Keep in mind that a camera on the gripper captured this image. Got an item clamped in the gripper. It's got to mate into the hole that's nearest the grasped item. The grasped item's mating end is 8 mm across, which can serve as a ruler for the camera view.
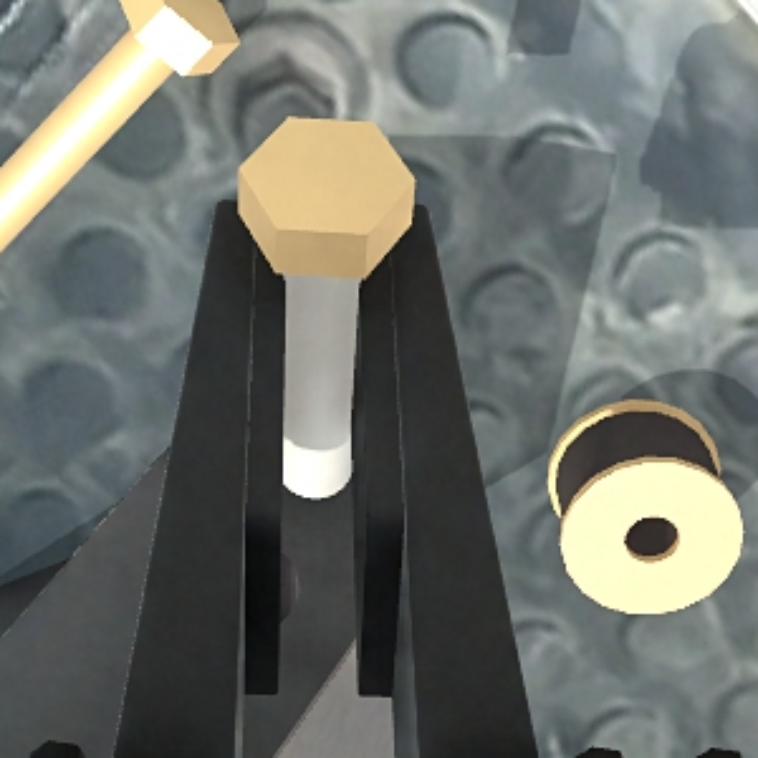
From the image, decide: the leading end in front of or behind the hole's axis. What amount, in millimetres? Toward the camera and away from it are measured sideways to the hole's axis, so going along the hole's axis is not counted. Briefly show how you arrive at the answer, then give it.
Leading end at x=314, y=468, hole at x=241, y=586
Gap along the axis ≈ 13.6 mm
Pushed straight in, it lands at x=311, y=545
Its miss has a component of 41.9 px away from the viewer
Scale that way ≈ 7.61 px/mm
Offset = 41.9 / 7.61 = 5.5 mm
Final answer: 5.5 mm behind
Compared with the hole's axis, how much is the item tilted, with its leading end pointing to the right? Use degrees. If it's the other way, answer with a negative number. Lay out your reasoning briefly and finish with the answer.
Leading end at x=314, y=468
30 mm back along its center line: x=322, y=288
If it were straight, that would be at x=323, y=269
The difference has a component of 1.3 px to the left
At about 10.35 px/mm, that's 1.3 / 10.35 = 0.1 mm
Its rear end leans asin(0.1 / 30) = 0° that way
Final answer: 0
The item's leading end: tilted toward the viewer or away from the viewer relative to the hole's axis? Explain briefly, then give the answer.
If it were straight, the item would be seen about 39° from end-on
It's seen about 34° from end-on
Its rear end leans 39 - 34 = 5° toward the viewer, so its leading end points away from the viewer
Final answer: away
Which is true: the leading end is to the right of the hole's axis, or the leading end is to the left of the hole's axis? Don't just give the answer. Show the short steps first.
Leading end at x=314, y=468, hole at x=241, y=586
Gap along the axis ≈ 13.6 mm
Pushed straight in, it lands at x=311, y=545
Its miss has a component of 68.6 px to the right
Scale that way ≈ 9.04 px/mm
Offset = 68.6 / 9.04 = 7.6 mm
Final answer: right
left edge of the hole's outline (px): x=184, y=585
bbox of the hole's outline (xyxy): [184, 539, 298, 636]
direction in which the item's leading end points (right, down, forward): [-0.03, 0.73, 0.68]
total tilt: 5°
